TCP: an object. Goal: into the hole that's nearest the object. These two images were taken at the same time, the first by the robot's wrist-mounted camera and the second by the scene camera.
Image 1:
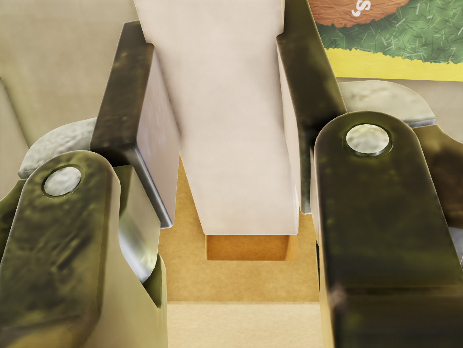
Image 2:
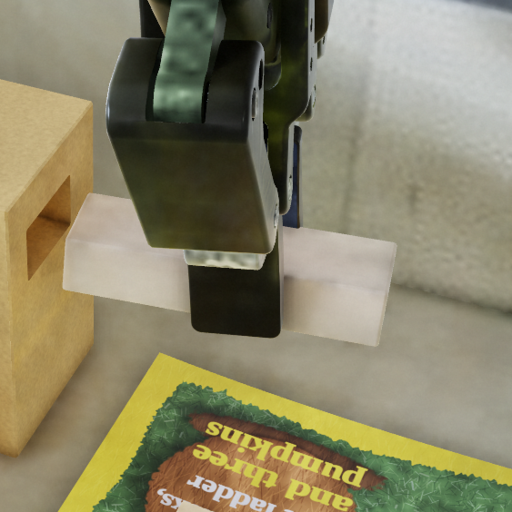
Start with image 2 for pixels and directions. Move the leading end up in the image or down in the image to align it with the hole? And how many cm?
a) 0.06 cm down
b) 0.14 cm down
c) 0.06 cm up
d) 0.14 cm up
d
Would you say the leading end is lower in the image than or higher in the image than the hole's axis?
Lower
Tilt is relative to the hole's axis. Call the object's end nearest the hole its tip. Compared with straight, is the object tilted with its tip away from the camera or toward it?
It's tilted with its tip toward the camera.
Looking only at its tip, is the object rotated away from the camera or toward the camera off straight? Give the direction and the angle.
Toward the camera, 10°
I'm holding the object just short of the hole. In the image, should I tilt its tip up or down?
Up
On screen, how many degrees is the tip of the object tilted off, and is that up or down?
5°, down
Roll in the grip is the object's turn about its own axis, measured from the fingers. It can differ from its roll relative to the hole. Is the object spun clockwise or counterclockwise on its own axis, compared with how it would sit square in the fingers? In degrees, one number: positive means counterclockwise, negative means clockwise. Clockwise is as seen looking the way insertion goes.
-8
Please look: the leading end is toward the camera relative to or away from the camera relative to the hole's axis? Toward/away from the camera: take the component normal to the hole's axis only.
Away
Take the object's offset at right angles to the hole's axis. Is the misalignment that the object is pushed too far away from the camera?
Yes
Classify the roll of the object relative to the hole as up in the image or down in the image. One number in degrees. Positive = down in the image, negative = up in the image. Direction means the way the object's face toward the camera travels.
-8
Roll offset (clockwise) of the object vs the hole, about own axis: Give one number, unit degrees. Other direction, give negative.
8
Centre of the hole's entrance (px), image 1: (251, 236)
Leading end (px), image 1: (252, 214)
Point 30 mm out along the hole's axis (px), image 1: (259, 153)
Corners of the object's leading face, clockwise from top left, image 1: (212, 196), (299, 194), (298, 236), (203, 236)
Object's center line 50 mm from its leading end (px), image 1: (220, 35)
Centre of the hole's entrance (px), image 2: (49, 227)
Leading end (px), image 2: (74, 240)
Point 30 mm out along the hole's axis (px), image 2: (162, 257)
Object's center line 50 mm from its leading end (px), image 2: (276, 275)
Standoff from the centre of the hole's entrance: 0.69 cm
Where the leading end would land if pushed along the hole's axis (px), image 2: (49, 233)
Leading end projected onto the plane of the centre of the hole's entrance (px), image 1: (250, 231)
